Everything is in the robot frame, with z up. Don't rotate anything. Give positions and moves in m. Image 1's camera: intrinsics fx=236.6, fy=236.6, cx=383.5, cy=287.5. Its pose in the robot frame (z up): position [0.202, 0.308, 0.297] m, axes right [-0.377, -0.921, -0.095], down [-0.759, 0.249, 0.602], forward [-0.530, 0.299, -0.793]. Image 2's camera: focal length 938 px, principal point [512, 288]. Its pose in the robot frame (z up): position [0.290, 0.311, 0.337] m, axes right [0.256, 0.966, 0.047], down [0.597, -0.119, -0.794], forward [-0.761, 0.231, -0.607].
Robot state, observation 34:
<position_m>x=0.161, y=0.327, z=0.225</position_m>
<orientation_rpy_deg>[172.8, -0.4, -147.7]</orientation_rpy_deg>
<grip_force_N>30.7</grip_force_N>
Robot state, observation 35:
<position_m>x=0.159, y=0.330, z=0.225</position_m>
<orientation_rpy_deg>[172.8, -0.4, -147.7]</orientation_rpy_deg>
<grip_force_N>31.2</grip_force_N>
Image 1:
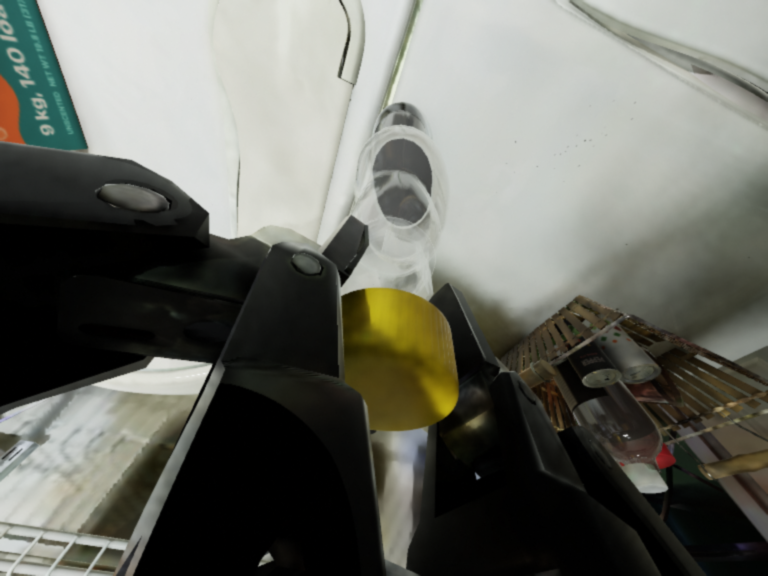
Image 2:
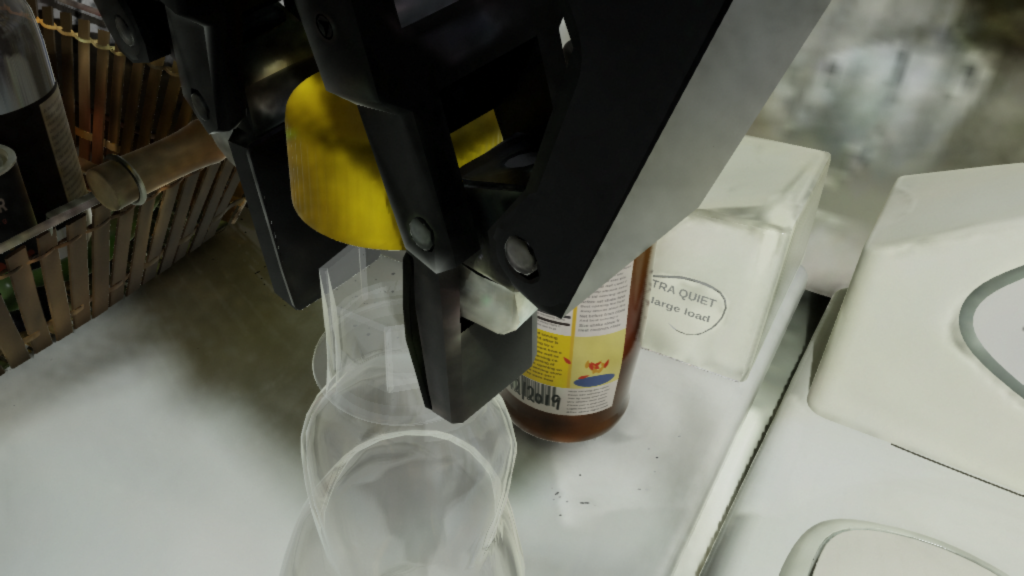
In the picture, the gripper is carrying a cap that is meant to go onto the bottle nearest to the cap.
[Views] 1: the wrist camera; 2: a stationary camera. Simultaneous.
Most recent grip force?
31.2 N

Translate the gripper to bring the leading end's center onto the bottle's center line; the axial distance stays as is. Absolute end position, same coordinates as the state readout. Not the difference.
x=0.163, y=0.330, z=0.225

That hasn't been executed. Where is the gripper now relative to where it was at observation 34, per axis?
x=-0.002, y=0.003, z=0.000
